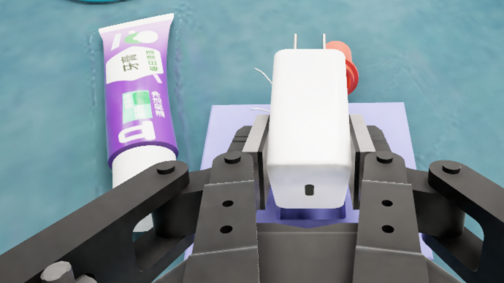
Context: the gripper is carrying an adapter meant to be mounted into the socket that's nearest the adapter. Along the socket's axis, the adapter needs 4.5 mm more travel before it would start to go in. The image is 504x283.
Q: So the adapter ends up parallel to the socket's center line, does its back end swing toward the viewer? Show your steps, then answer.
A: If it were straight, the adapter would be seen about 27° from end-on
It's seen about 24° from end-on
Its back end leans 27 - 24 = 3° toward the viewer, so its bottom points away from the viewer
Answer: No
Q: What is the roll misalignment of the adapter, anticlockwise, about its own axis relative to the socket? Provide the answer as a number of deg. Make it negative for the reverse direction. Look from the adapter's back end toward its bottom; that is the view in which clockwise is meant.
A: -1
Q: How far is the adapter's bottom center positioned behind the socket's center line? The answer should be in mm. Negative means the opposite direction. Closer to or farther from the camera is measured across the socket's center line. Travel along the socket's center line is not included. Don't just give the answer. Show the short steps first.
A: Bottom at (310, 156), socket at (310, 165)
Gap along the axis ≈ 4.5 mm
Pushed straight in, it lands at (310, 160)
Its miss has a component of 5.0 px away from the viewer
Scale that way ≈ 1.87 px/mm
Offset = 5.0 / 1.87 = 2.7 mm
Answer: 2.7
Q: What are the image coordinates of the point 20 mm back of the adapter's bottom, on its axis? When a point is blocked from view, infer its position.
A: (309, 137)
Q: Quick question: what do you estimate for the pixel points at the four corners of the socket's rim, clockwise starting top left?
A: (280, 120), (339, 119), (346, 219), (275, 220)
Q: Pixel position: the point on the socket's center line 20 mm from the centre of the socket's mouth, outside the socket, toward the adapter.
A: (309, 145)
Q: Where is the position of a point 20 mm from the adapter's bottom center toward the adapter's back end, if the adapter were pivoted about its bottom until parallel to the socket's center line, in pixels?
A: (309, 134)
